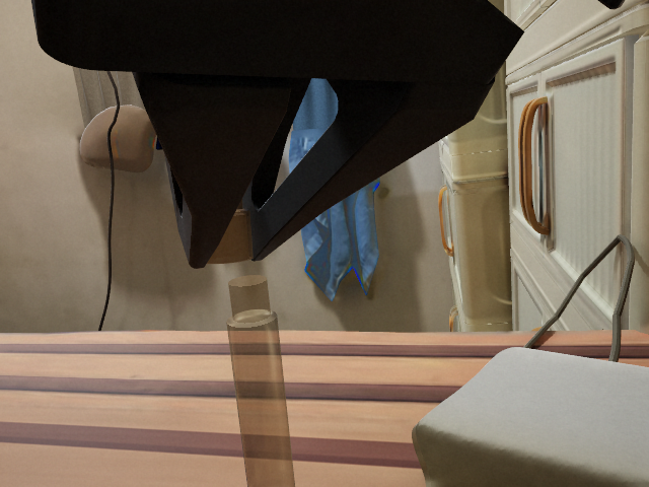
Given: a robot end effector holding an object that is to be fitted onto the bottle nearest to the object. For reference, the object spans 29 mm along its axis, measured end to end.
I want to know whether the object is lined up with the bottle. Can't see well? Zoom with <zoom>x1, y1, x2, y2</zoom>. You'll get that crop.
<zoom>180, 210, 310, 340</zoom>
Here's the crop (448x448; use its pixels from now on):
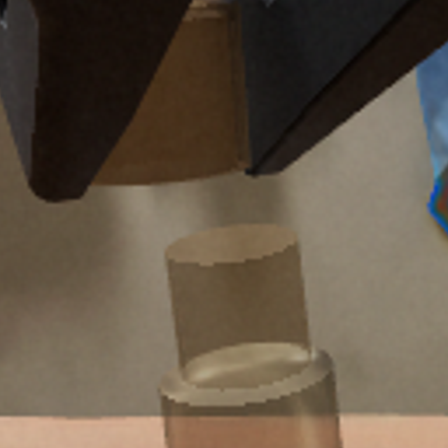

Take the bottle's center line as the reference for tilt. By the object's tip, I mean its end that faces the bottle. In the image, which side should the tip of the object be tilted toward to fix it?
Right

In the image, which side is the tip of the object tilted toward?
Left

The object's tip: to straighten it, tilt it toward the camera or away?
Away, by 6°.

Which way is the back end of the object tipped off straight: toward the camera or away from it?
The back end is tipped away from the camera.

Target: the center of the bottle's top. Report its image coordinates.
(231,243)

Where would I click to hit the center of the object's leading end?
(161,171)

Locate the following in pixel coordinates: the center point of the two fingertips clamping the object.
(139,129)

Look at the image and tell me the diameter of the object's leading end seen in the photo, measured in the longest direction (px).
180 px

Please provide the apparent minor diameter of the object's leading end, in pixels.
24 px

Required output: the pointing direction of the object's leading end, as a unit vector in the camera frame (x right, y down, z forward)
[0.06, 0.99, 0.12]

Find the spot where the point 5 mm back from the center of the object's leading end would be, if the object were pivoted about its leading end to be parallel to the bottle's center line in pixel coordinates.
(152,109)

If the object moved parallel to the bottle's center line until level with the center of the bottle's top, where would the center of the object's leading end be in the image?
(171,250)
